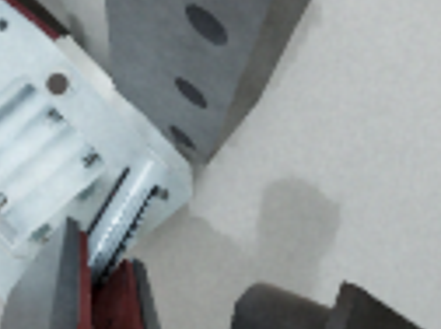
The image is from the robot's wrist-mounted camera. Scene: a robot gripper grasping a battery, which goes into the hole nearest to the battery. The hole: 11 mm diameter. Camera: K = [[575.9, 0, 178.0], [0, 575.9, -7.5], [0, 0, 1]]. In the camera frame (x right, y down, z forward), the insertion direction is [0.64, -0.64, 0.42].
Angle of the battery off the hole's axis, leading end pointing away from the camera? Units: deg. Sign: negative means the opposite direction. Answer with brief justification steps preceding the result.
If it were straight, the battery would be seen about 78° from end-on
It's seen about 87° from end-on
Its rear end leans 87 - 78 = 9° away from the camera, so its leading end points toward the camera
Final answer: -9
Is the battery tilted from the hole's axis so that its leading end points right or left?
left
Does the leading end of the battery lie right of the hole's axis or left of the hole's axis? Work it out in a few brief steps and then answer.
Leading end at [154, 158], hole at [191, 93]
Gap along the axis ≈ 20.0 mm
Pushed straight in, it lands at [206, 99]
Its miss has a component of 15.1 px right
Scale that way ≈ 3.9 px/mm
Offset = 15.1 / 3.9 = 3.9 mm
Final answer: right
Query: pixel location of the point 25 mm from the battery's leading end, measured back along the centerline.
[95, 256]
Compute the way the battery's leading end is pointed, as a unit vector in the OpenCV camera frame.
[0.52, -0.80, 0.31]
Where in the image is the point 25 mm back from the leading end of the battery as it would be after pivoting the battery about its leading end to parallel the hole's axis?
[80, 244]
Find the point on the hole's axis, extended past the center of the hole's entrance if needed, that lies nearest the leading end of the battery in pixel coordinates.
[140, 150]
